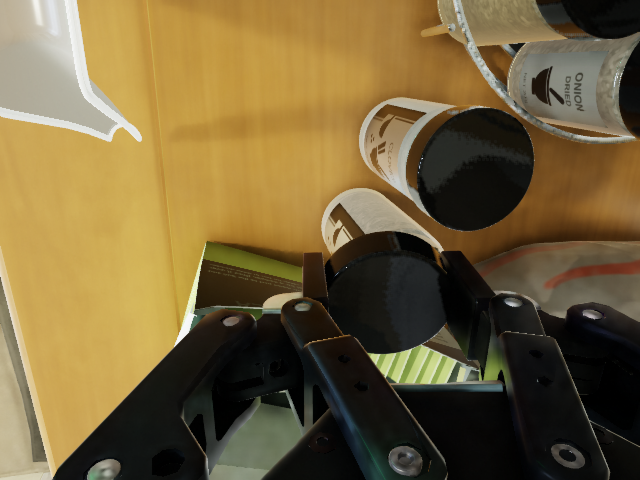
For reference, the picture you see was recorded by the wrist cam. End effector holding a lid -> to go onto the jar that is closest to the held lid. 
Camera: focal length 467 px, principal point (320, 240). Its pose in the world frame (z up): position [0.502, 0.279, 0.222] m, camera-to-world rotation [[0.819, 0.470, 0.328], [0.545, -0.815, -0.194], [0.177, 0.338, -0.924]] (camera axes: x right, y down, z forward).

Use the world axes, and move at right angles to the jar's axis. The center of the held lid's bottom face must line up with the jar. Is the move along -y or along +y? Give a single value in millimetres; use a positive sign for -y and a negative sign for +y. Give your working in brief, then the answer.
Move right ≈ 16.2 mm, along [0.83, 0.55, 0.00]
Move down in the image ≈ 9.4 mm, along [0.55, -0.83, 0.00]
y: 16.2 × 0.55 + 9.4 × -0.83 = 1.1 mm
=> -1.1
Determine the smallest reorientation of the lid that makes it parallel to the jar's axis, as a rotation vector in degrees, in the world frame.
[-16, 0, 0]
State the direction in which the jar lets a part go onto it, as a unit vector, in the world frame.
[0.00, 0.00, -1.00]
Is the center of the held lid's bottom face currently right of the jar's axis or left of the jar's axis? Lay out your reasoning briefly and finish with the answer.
Leading end at (382, 284), jar at (401, 277)
Gap along the axis ≈ 24.0 mm
Pushed straight on, it lands at (364, 259)
Its miss has a component of 37.9 px left
Scale that way ≈ 2.35 px/mm
Offset = 37.9 / 2.35 = 16.1 mm
=> Left
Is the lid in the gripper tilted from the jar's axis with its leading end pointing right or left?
Right
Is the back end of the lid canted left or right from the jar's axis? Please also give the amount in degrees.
Left, 9 degrees
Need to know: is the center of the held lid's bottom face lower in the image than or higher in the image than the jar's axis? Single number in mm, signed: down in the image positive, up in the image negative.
-9.4
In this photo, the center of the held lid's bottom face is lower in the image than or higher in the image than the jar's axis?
Higher
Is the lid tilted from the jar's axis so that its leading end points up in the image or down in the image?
Up
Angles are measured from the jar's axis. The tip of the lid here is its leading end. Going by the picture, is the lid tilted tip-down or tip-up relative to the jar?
tip-up
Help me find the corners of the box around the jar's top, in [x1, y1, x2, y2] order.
[353, 230, 448, 320]
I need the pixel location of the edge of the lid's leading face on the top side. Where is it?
(387, 230)
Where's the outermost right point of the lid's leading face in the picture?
(445, 285)
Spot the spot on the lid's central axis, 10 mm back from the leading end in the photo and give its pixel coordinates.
(386, 302)
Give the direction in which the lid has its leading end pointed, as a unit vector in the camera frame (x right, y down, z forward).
[-0.02, -0.54, 0.84]
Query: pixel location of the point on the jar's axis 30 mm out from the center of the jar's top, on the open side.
(429, 311)
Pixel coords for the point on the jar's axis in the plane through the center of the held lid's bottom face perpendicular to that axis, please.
(423, 303)
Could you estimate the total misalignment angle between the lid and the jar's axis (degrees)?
16 degrees
